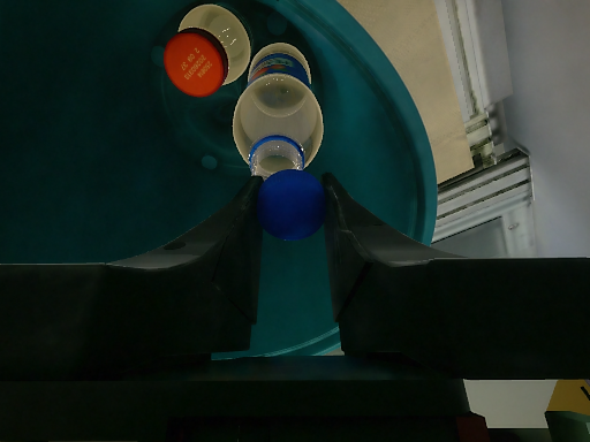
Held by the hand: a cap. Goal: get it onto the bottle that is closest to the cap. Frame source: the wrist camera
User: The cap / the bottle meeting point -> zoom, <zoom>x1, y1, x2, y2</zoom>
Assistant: <zoom>240, 110, 370, 240</zoom>
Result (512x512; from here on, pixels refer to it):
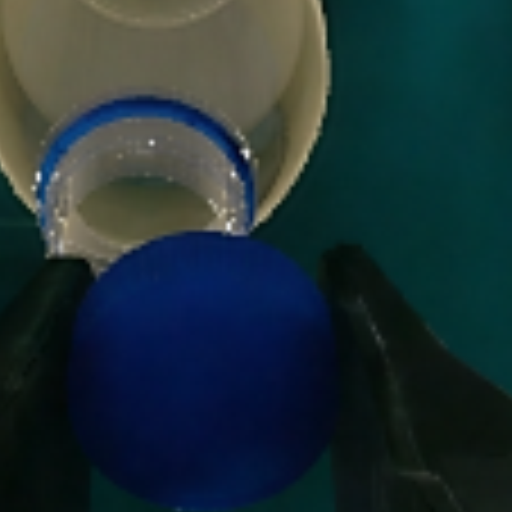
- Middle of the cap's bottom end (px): x=203, y=350
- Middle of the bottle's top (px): x=144, y=251
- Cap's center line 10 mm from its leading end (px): x=204, y=397
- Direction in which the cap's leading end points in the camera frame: [-0.02, -0.57, 0.82]
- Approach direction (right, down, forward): [-0.03, -0.62, 0.78]
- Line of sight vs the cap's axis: 31°
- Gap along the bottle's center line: 23 mm
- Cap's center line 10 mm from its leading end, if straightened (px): x=205, y=401
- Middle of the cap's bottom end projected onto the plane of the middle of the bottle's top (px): x=200, y=251
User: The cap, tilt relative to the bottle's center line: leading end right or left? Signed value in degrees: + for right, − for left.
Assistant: 1
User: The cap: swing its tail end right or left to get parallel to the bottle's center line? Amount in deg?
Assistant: Right, 1°
